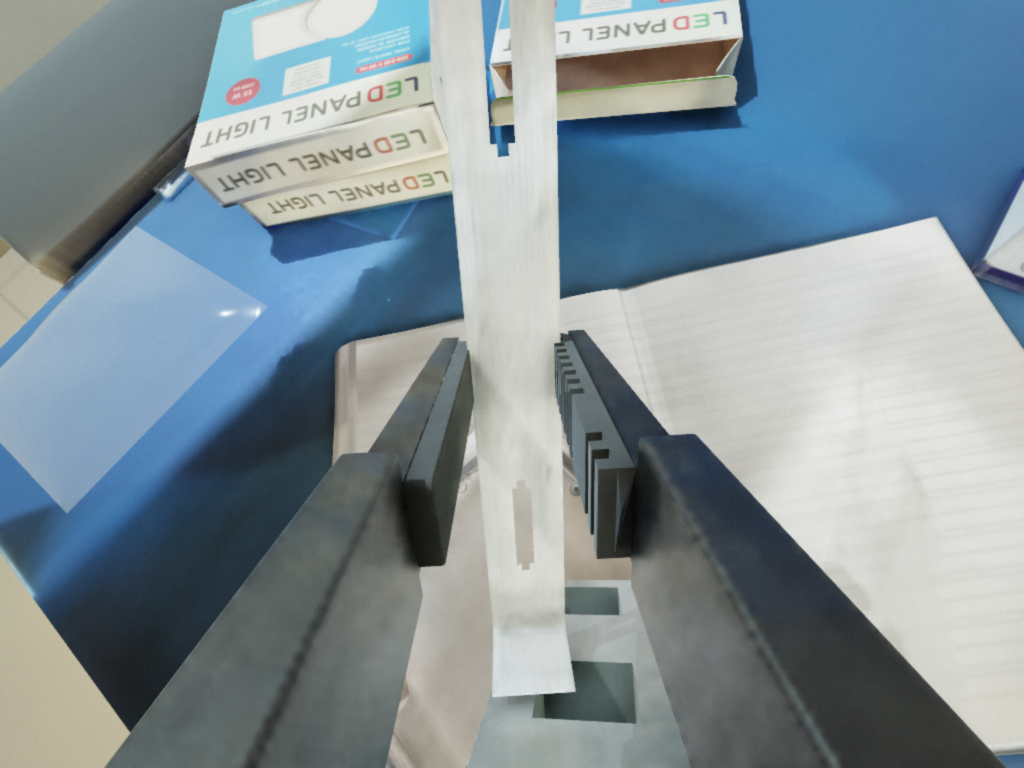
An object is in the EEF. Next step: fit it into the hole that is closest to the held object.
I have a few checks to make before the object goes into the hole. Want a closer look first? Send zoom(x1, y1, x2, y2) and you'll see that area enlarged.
zoom(240, 388, 620, 768)
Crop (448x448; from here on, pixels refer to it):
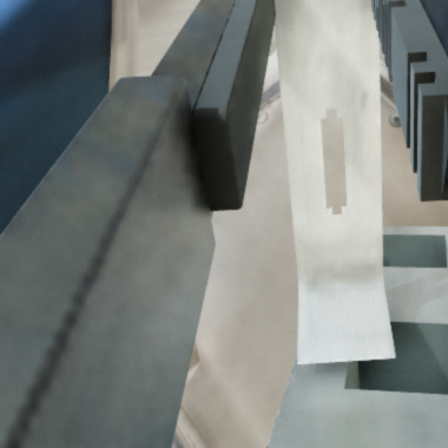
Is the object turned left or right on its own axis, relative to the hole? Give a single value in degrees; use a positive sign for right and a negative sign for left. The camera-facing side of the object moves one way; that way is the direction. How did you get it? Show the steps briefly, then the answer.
Across its leading end, its midline runs from (298, 321) to (388, 315)
Matched to the hole, that would run from (298, 314) to (389, 322)
So it's rolled about 9° right
=> 9
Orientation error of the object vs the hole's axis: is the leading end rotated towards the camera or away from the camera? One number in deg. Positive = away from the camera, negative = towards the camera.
24
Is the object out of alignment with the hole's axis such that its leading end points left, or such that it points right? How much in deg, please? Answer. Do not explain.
1° left
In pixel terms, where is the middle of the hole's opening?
(408, 353)
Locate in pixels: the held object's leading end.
(343, 318)
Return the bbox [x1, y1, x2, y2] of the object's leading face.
[297, 278, 395, 364]
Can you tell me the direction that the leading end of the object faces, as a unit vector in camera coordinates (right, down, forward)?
[0.05, 0.94, 0.35]
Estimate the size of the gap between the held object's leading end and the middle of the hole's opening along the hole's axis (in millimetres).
7.5
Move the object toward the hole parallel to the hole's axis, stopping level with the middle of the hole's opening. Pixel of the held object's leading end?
(345, 355)
